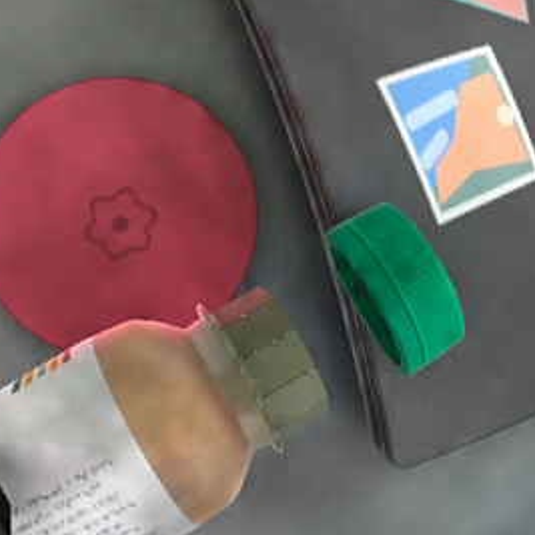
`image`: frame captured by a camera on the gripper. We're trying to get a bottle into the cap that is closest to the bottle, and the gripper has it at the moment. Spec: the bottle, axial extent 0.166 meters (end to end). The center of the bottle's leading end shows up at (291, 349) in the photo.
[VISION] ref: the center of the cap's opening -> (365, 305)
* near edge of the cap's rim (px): (374, 299)
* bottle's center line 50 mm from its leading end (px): (113, 450)
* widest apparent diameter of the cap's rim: 139 px
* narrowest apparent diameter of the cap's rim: 19 px
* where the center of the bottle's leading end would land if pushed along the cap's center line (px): (367, 304)
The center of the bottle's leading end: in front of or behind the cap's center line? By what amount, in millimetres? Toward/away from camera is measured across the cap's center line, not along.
Hard to tell from this view: probably between 14.0 mm in front and 2.0 mm behind. A closer look or another angle would help.
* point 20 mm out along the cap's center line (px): (297, 345)
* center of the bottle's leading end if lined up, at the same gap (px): (291, 348)
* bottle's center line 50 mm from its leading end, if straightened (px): (122, 446)
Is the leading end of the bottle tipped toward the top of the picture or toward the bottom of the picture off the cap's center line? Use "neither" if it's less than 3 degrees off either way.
neither
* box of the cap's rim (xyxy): [329, 245, 400, 365]
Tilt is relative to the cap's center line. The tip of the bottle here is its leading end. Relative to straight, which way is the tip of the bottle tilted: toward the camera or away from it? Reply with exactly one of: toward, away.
away
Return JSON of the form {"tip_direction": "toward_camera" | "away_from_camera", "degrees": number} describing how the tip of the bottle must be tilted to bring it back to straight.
{"tip_direction": "toward_camera", "degrees": 10.2}
